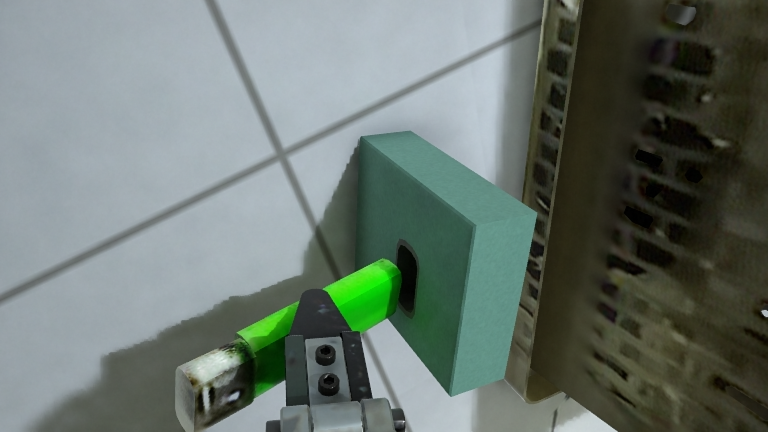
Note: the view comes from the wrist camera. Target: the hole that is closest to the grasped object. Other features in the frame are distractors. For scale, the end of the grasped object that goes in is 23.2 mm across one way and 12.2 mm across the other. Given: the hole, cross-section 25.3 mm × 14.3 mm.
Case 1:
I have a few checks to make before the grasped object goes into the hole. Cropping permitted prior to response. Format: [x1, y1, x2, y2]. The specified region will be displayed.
[140, 72, 500, 432]
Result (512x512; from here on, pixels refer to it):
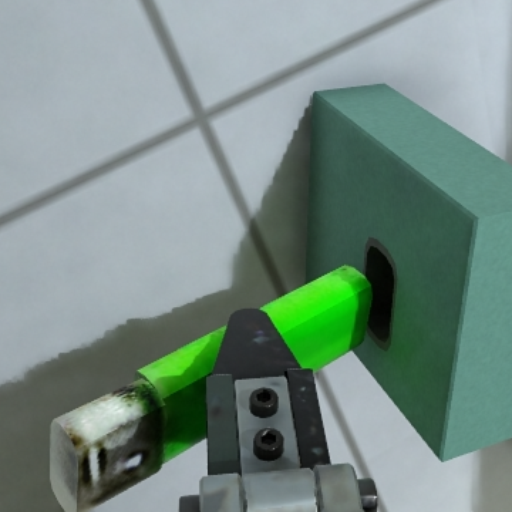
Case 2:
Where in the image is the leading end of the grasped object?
[352, 306]
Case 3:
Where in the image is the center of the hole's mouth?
[377, 294]
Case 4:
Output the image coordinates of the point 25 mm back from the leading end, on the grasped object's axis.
[277, 345]
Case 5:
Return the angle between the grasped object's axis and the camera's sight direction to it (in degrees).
54
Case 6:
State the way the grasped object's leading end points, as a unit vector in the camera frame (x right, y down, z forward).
[0.72, -0.30, 0.62]
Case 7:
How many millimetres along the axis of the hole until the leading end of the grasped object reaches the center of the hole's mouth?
5.6 mm
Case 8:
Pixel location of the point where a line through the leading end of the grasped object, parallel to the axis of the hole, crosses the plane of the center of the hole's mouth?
[370, 301]
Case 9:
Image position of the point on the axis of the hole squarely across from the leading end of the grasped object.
[358, 299]
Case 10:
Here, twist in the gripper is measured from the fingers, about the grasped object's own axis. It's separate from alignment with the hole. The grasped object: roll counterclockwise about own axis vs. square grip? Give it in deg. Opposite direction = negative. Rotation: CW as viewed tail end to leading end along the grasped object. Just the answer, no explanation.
-6
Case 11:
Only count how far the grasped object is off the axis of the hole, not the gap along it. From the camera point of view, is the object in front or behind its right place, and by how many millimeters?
Behind, 5.0 mm
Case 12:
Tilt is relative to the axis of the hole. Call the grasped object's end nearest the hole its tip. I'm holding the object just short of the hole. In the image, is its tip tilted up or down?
Up
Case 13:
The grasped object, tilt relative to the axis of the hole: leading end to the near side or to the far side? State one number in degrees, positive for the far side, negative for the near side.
+13
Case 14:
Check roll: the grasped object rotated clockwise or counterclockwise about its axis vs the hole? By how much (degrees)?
8° clockwise
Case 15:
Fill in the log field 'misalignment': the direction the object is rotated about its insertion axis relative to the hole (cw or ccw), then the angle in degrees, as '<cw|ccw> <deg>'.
cw 8
